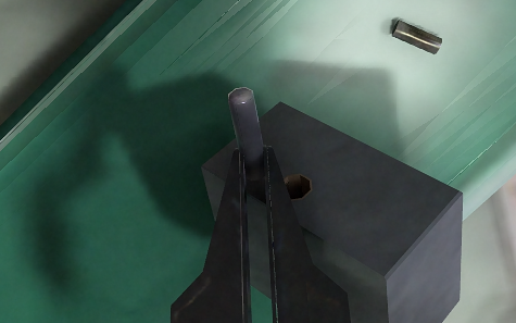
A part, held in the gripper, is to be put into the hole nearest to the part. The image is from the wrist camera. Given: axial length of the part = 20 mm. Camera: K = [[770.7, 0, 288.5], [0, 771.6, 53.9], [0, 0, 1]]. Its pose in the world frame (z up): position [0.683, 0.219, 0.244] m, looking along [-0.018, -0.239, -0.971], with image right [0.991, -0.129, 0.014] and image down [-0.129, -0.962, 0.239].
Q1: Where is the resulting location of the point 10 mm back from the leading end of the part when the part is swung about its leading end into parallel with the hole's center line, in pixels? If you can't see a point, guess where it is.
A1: [248, 134]
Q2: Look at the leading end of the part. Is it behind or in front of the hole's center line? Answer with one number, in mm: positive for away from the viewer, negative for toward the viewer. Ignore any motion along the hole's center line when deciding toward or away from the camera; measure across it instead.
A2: +1.6
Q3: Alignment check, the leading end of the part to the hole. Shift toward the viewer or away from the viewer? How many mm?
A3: 1.6 mm toward
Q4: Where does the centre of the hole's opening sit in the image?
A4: [294, 187]
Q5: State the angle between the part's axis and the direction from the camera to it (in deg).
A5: 45
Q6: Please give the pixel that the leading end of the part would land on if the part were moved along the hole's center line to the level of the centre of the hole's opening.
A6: [259, 187]
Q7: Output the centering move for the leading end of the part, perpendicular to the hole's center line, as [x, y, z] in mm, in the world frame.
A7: [7.0, -0.4, 1.0]
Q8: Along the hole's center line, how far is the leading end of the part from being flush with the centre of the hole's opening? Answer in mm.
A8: 4.2 mm
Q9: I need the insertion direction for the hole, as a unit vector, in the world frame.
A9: [0.00, -0.92, -0.39]
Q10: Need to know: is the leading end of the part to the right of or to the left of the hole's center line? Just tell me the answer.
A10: left
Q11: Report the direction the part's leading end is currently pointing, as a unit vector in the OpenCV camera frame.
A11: [0.12, 0.79, 0.60]
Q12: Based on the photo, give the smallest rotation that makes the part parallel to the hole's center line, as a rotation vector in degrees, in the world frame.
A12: [0, 0, 0]
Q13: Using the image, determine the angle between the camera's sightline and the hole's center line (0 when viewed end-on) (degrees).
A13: 44
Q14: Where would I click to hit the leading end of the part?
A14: [256, 172]
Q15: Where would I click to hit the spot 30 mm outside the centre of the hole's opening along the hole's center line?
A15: [275, 67]
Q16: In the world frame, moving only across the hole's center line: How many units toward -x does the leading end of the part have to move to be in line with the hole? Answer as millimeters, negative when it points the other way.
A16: -7.0
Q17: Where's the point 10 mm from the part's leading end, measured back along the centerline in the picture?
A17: [248, 135]
